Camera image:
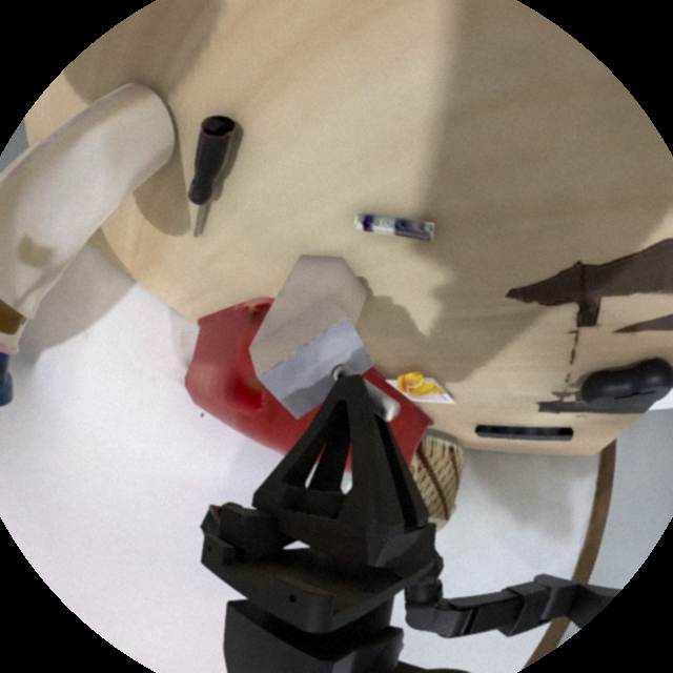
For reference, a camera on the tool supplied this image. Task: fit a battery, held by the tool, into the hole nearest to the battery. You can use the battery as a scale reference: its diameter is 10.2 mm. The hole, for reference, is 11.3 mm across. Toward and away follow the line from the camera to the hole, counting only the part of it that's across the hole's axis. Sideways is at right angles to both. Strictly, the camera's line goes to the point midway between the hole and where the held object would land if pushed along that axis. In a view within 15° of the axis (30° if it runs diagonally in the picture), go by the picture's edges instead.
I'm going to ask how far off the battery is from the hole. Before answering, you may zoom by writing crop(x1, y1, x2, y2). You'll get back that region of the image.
crop(300, 320, 410, 430)
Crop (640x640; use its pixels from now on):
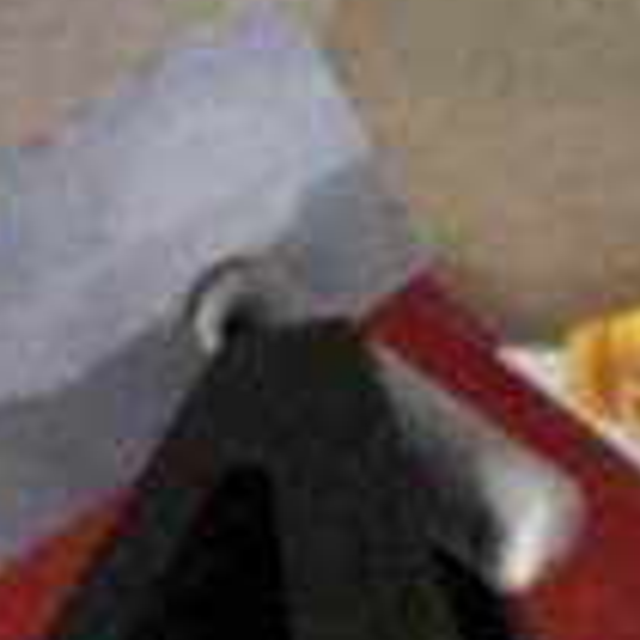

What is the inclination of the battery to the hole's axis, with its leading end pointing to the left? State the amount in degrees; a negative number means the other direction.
10

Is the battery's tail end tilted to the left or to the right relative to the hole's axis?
Right

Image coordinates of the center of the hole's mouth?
(231, 305)

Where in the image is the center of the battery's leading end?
(232, 303)

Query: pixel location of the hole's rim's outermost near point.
(203, 271)

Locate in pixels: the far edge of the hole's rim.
(258, 338)

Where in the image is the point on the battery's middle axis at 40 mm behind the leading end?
(508, 514)

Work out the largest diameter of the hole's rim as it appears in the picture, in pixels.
116 px

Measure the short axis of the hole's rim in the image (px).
85 px

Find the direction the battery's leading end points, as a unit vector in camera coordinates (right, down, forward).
[-0.55, -0.34, 0.76]

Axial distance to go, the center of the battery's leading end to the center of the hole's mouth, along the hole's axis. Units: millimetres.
0.4 mm

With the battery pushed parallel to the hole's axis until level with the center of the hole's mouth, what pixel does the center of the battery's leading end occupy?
(231, 302)
